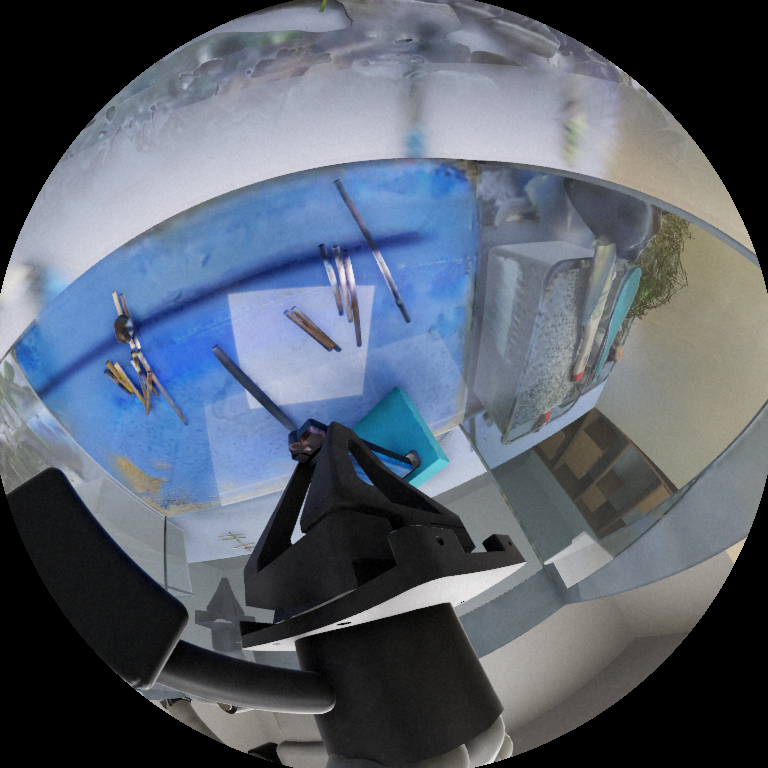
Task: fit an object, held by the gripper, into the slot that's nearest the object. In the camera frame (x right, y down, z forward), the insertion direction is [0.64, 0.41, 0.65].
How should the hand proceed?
Swing the object's rear end 3° toward the camera, pivoting on its leading end. Move the object 3 mm up in the image. Then slide it straight in.
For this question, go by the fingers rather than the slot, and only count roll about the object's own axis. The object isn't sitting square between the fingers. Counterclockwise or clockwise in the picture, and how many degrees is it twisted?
Clockwise, 3°
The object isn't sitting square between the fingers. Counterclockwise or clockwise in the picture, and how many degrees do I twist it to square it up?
Counterclockwise, 3°
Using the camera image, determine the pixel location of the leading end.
(399, 474)
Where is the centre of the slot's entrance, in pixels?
(400, 469)
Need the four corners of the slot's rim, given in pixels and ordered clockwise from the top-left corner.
(384, 474), (412, 451), (419, 464), (389, 487)
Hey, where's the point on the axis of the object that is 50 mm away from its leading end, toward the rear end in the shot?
(345, 456)
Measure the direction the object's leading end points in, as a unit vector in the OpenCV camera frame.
[0.67, 0.43, 0.61]
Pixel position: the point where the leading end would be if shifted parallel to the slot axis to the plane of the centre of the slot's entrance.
(400, 474)
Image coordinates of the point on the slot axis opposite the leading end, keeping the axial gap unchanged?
(400, 469)
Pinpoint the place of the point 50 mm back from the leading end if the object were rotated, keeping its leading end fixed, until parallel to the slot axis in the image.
(347, 459)
